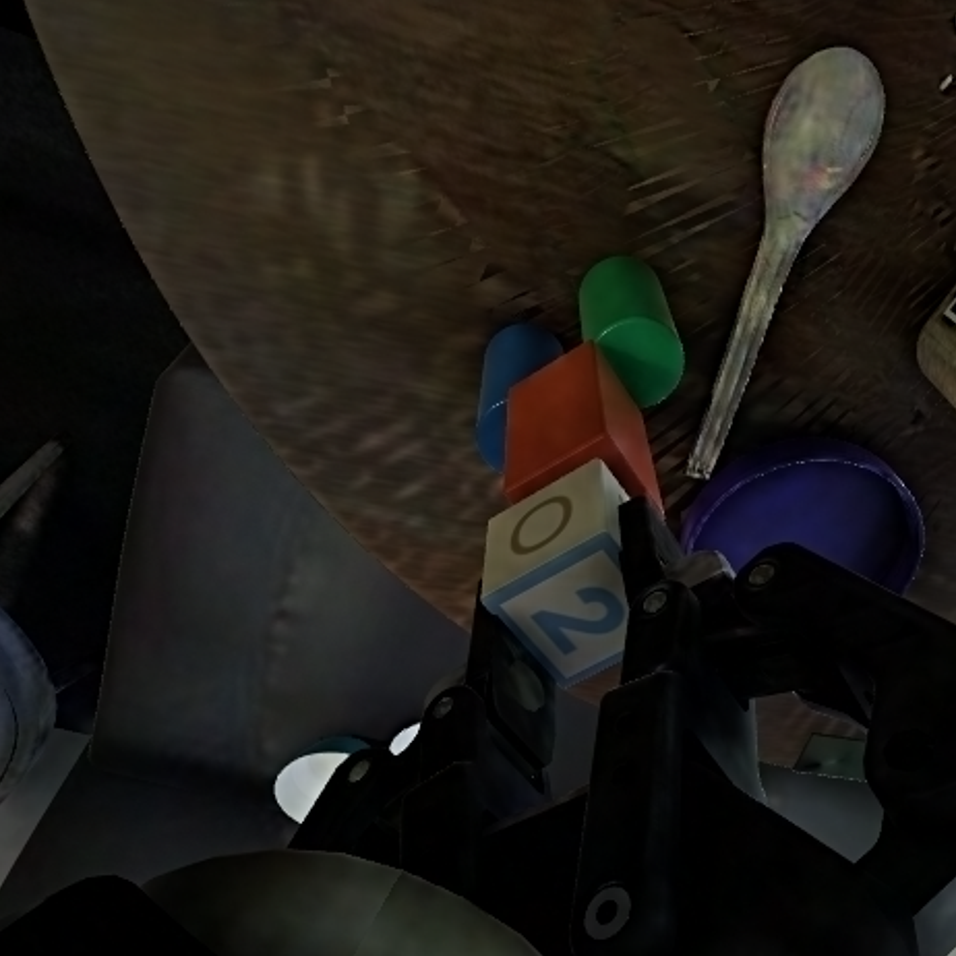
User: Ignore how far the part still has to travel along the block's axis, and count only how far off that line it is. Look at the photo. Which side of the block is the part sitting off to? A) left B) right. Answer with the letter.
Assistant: A
